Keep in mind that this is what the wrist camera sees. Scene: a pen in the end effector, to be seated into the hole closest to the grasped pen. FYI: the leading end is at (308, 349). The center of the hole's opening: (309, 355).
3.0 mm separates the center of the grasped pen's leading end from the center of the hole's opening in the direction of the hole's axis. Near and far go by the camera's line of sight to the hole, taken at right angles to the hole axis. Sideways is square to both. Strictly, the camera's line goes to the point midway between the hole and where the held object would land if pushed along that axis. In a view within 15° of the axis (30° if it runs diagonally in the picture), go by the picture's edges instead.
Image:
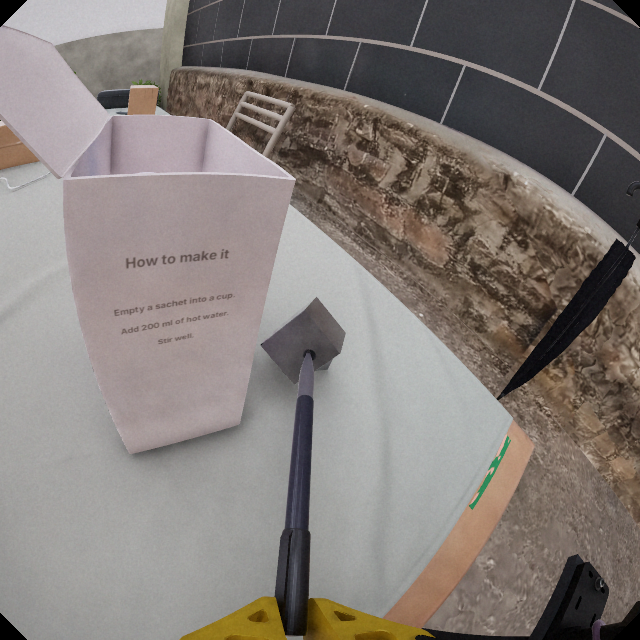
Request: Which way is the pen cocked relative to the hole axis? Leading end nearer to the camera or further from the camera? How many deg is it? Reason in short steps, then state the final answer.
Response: Leading end at (308, 349)
50 mm back along its center line: (303, 413)
If it were straight, that would be at (287, 389)
The difference has a component of 17.0 px further from the camera
At about 1.77 px/mm, that's 17.0 / 1.77 = 9.6 mm
Its back end leans asin(9.6 / 50) = 11° that way, so its leading end points nearer to the camera
So: nearer, 11 deg

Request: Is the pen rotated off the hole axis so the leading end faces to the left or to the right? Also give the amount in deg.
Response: left, 14 deg

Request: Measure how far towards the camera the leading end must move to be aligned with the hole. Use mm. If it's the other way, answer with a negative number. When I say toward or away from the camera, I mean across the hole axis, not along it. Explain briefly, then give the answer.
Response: Leading end at (308, 349), hole at (309, 355)
Gap along the axis ≈ 3.0 mm
Pushed straight in, it lands at (309, 348)
Its miss has a component of 6.7 px nearer to the camera
Scale that way ≈ 1.48 px/mm
Offset = 6.7 / 1.48 = 4.5 mm
So: -4.5

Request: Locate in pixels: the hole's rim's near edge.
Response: (312, 350)

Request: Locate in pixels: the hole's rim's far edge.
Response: (306, 360)

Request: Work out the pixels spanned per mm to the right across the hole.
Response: 1.6

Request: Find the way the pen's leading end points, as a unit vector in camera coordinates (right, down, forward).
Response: [0.02, -0.53, 0.85]

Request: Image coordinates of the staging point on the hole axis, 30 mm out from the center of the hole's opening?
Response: (298, 376)

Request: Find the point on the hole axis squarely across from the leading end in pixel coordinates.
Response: (308, 357)
